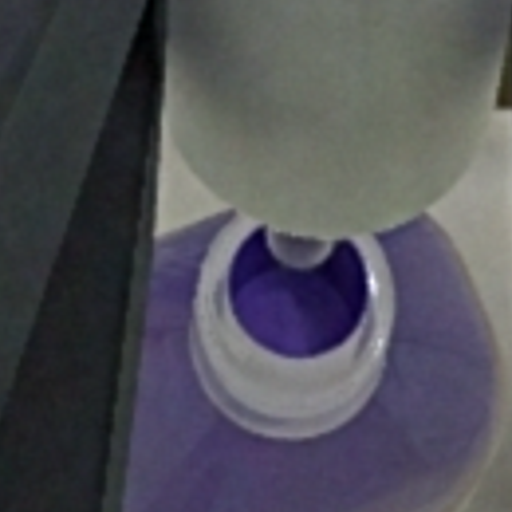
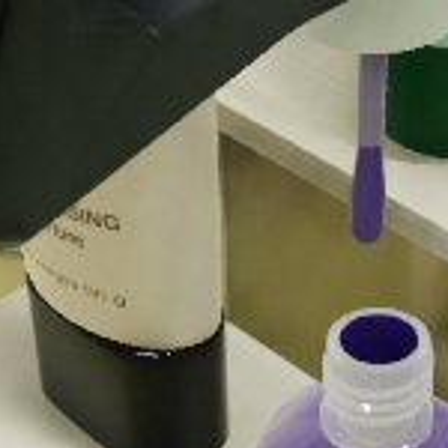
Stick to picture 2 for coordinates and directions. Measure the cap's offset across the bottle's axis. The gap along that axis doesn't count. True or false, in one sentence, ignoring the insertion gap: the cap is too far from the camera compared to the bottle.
False, it is not too far from the camera.

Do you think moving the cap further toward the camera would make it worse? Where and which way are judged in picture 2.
Yes

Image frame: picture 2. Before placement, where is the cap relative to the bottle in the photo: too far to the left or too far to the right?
It's too far to the left.

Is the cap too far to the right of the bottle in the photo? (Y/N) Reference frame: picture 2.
N

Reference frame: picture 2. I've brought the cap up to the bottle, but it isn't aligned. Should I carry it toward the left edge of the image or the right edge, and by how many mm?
The right edge, 1.7 mm
